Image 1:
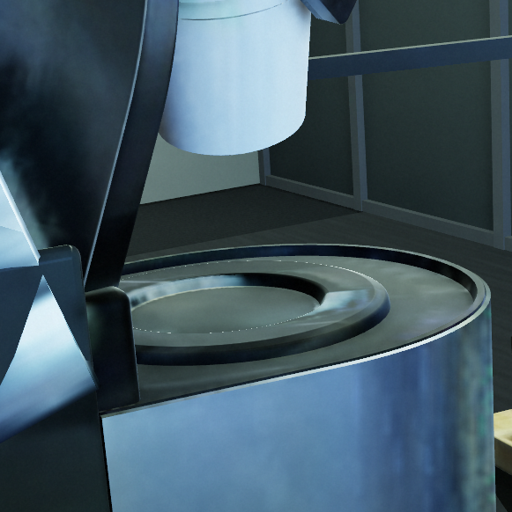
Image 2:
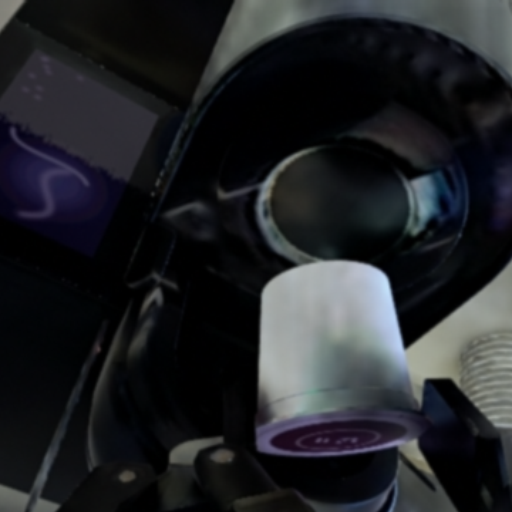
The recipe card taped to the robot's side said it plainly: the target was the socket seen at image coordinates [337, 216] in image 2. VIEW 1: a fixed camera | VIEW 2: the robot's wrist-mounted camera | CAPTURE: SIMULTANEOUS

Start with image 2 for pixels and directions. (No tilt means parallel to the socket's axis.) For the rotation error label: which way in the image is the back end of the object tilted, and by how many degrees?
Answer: Right, 14°
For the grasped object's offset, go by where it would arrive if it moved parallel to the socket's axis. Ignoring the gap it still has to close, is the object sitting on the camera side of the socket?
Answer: Yes
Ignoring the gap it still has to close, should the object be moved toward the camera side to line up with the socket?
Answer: No
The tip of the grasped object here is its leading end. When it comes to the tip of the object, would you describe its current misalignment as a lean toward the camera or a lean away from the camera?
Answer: Toward
